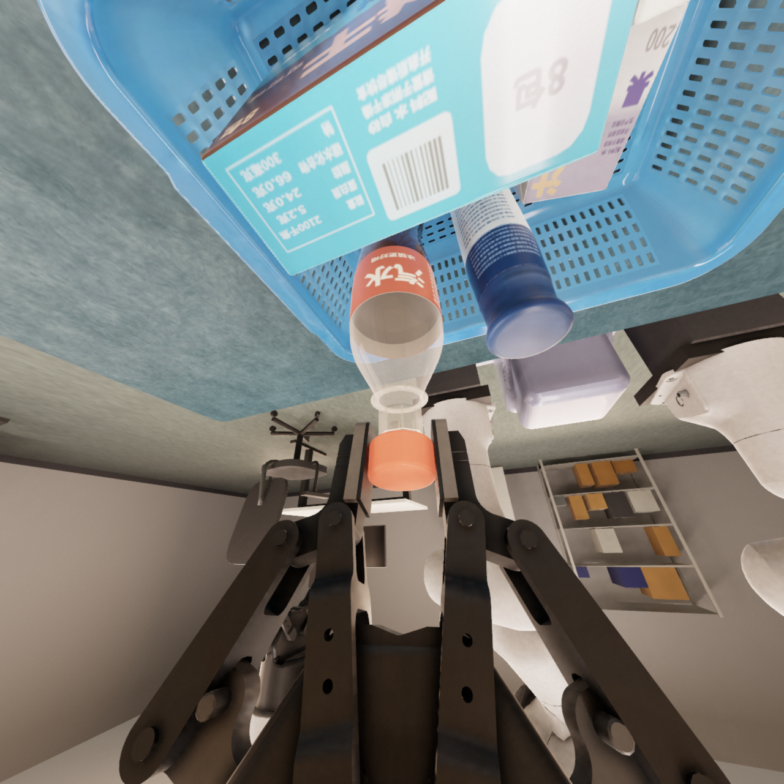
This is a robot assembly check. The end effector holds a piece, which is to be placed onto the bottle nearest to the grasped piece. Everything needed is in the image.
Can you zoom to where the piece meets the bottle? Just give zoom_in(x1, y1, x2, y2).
zoom_in(350, 380, 470, 500)
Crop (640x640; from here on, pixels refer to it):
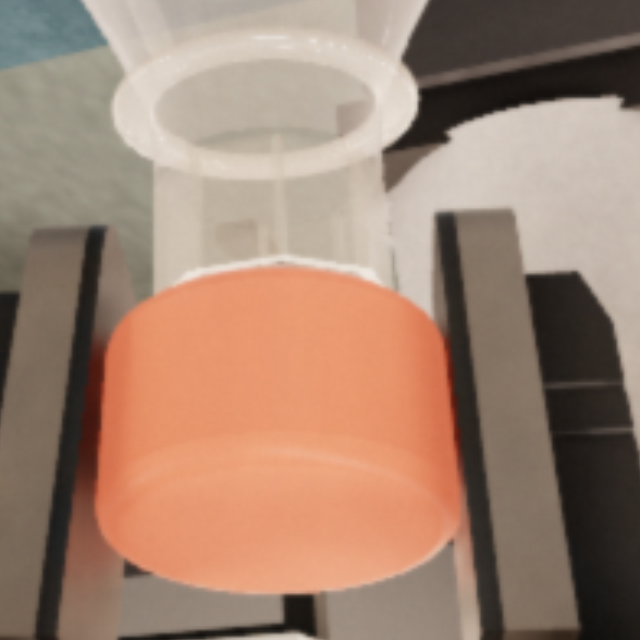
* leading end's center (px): (275, 348)
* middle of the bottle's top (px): (275, 300)
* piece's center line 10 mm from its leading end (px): (277, 456)
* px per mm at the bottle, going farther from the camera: 3.5
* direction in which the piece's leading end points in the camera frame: [0.00, -0.76, 0.65]
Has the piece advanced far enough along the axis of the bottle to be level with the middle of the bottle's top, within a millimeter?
no
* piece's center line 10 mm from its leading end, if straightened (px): (280, 464)
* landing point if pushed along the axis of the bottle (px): (269, 243)
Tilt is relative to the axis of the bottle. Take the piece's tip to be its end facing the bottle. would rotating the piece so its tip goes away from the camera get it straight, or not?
no
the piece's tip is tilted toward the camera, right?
no
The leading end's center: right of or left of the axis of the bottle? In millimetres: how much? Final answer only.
0.2 mm left
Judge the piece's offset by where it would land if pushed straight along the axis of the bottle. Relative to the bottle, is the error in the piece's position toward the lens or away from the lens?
Toward the lens
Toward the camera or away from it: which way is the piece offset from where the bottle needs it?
Toward
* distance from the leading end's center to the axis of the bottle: 15.0 mm
